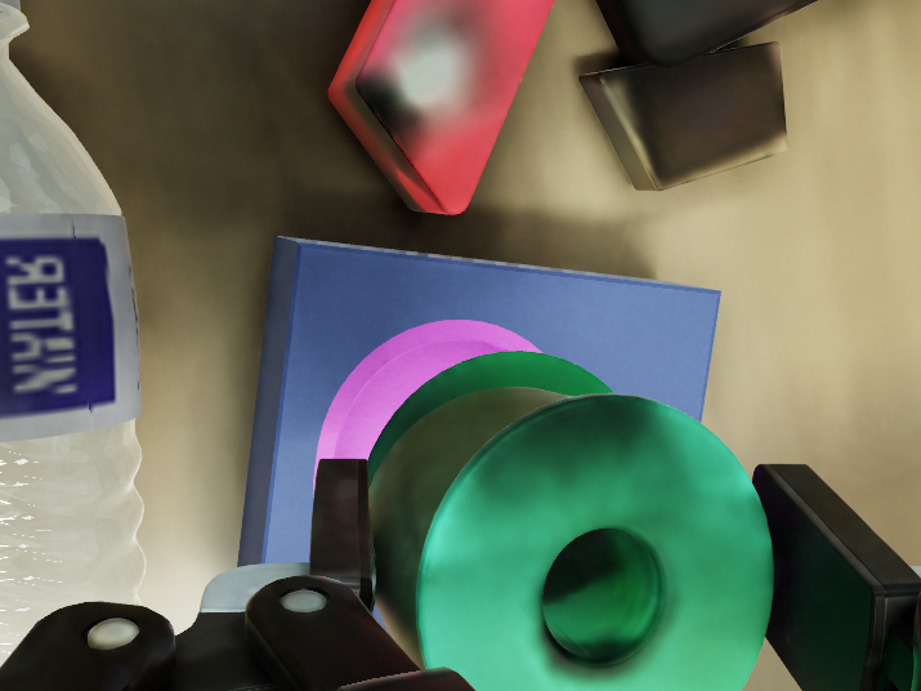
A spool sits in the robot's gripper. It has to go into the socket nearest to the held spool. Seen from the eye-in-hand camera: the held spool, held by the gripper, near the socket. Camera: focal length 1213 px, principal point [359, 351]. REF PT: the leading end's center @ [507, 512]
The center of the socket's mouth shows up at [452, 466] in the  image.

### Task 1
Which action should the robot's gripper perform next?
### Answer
Shift the spool 8.8 mm right and 6.4 mm toward the bottom of the picture. Then slide it straight in.
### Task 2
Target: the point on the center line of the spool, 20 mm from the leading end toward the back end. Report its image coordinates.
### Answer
[557, 551]
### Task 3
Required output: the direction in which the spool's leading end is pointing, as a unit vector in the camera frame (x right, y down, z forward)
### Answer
[-0.23, -0.14, 0.96]
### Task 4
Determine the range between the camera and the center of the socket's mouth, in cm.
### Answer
24.5 cm
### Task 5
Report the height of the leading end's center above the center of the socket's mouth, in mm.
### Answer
56.9
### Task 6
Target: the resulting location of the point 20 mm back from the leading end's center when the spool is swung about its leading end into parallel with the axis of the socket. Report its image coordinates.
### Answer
[557, 551]
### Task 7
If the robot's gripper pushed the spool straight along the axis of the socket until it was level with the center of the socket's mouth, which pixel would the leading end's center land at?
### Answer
[409, 436]
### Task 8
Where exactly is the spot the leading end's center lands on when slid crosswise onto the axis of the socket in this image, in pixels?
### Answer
[560, 549]
